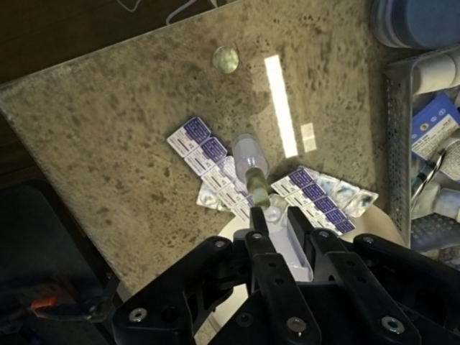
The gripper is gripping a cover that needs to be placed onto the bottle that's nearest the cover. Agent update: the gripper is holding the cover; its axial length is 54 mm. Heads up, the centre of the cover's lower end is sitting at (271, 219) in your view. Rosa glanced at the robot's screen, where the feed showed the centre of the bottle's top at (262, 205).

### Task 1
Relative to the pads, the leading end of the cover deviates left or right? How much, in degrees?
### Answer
1° left
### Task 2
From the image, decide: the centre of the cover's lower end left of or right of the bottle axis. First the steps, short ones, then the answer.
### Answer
Leading end at (271, 219), bottle at (262, 205)
Gap along the axis ≈ 17.4 mm
Pushed straight on, it lands at (267, 205)
Its miss has a component of 4.3 px right
Scale that way ≈ 1.35 px/mm
Offset = 4.3 / 1.35 = 3.2 mm
Final answer: right
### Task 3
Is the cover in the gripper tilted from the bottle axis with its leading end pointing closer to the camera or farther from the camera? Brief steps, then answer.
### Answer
Leading end at (271, 219)
30 mm back along its center line: (281, 247)
If it were straight, that would be at (281, 251)
The difference has a component of 3.3 px closer to the camera
At about 1.32 px/mm, that's 3.3 / 1.32 = 2.5 mm
Its tail end leans asin(2.5 / 30) = 5° that way, so its leading end points farther from the camera
Final answer: farther
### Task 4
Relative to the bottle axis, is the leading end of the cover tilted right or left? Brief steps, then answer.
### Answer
Leading end at (271, 219)
30 mm back along its center line: (281, 247)
If it were straight, that would be at (281, 251)
The difference has a component of 1.5 px right
At about 1.75 px/mm, that's 1.5 / 1.75 = 0.9 mm
Its tail end leans asin(0.9 / 30) = 2° that way, so its leading end points left
Final answer: left
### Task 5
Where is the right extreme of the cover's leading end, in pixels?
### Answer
(286, 215)
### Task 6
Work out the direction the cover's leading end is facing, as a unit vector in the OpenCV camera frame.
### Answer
[-0.04, -0.35, 0.94]
